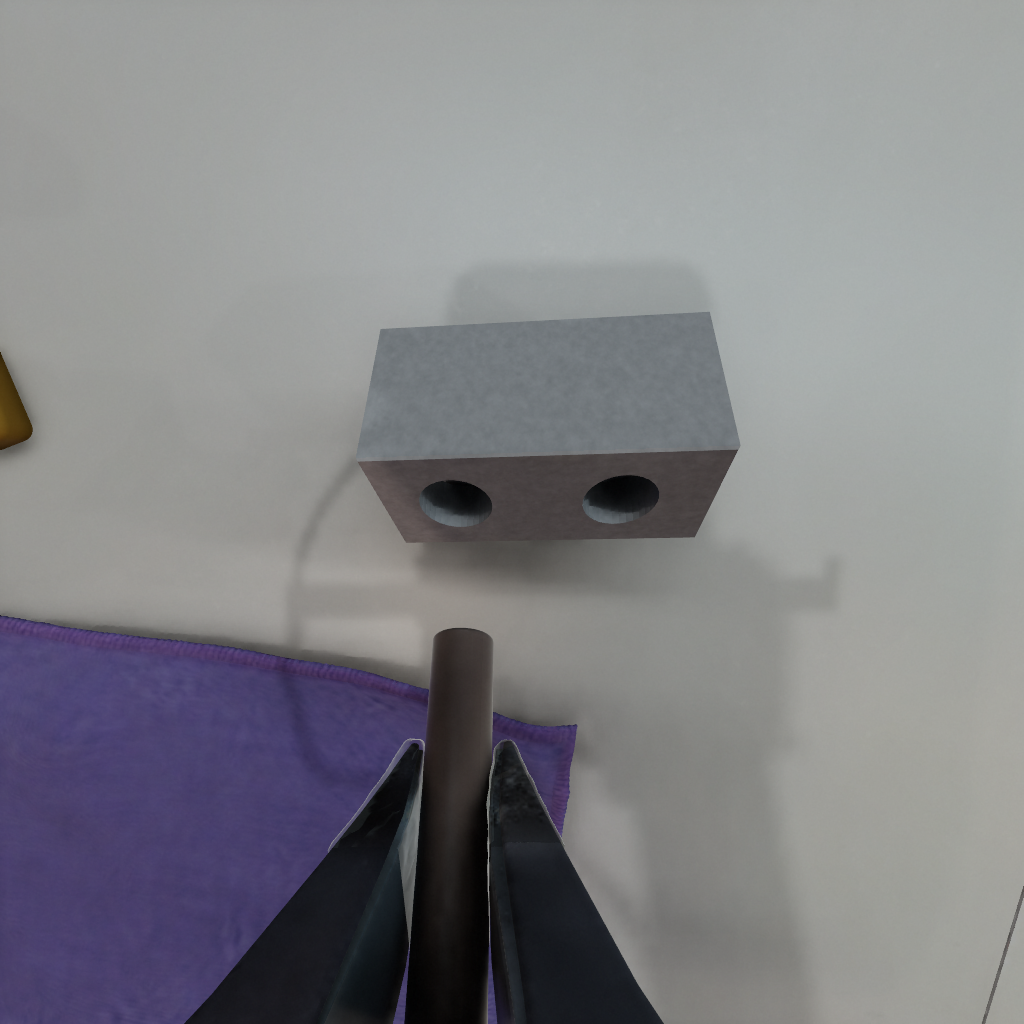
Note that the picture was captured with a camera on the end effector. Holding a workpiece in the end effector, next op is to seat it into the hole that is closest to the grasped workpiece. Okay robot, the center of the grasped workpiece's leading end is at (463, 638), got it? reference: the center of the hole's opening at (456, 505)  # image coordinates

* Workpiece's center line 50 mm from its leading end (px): (450, 963)
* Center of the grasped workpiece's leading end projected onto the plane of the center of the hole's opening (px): (470, 523)
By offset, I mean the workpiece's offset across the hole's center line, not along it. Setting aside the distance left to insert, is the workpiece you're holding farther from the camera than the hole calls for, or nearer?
Farther
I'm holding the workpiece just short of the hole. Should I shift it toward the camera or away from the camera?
I should shift it toward the camera.
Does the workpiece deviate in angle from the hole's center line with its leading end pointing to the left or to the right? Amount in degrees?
Left, 1°
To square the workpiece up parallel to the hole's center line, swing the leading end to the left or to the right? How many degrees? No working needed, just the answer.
Right, 1°
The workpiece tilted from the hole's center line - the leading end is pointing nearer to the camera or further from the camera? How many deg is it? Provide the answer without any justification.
Further, 1°
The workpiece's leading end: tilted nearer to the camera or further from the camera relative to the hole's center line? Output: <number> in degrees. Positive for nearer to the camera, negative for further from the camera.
-1
